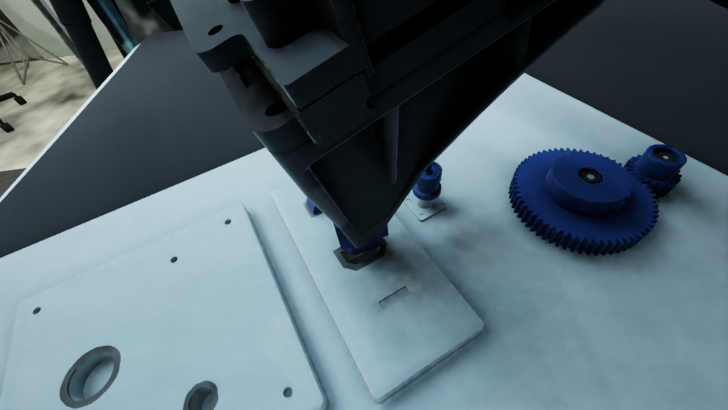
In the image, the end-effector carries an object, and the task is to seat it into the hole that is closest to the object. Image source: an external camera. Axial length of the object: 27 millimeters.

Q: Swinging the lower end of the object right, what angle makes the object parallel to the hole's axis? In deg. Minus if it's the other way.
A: -1

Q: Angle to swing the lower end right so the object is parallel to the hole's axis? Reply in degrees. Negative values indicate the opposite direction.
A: -1

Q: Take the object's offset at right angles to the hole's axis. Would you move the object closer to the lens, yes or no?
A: Yes

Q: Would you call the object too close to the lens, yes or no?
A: No

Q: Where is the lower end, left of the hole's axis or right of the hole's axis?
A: right
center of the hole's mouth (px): [362, 250]
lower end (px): [364, 244]
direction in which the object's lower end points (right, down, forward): [0.11, 0.62, 0.78]
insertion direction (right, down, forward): [0.10, 0.63, 0.77]
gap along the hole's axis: 2.9 mm
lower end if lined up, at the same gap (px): [361, 247]
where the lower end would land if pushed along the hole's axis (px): [364, 247]
